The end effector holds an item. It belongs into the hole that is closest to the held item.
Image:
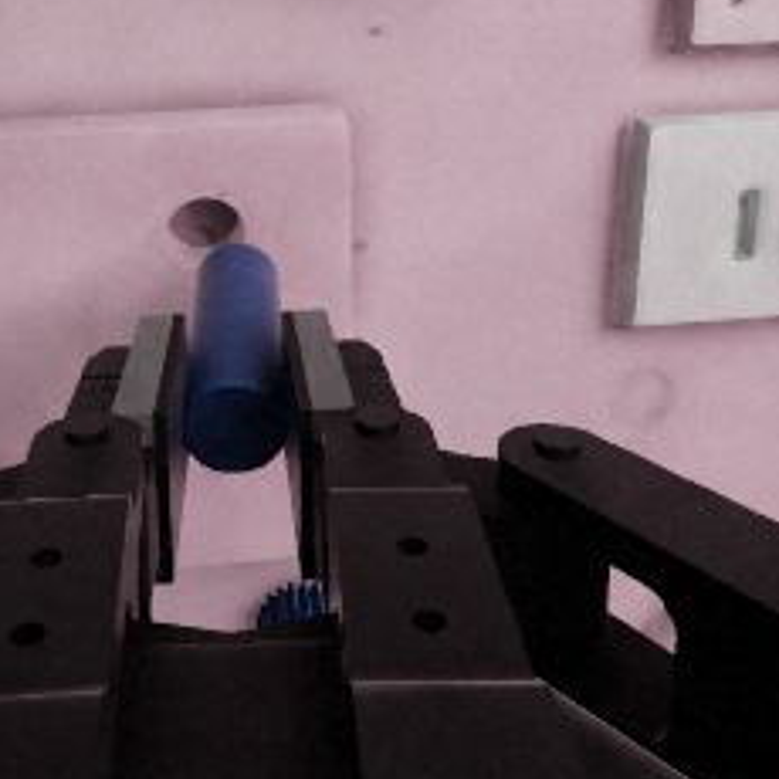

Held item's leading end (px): (237,280)
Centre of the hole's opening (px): (205,235)
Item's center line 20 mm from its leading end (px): (236,331)
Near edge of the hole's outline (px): (199,199)
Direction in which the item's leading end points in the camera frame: [-0.01, -0.31, 0.95]
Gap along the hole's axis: 22.7 mm
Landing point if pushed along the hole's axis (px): (228,236)

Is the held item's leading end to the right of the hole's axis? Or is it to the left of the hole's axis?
Right

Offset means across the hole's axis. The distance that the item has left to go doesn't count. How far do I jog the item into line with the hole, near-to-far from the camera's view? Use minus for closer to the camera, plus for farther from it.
-1.1 mm

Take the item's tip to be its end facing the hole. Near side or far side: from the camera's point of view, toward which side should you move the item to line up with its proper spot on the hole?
Near side

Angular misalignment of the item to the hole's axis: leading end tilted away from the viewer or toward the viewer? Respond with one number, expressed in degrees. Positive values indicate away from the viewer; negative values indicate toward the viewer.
-1

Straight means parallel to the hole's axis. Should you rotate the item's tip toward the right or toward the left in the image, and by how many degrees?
Toward the left, 5°

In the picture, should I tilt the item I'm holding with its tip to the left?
Yes
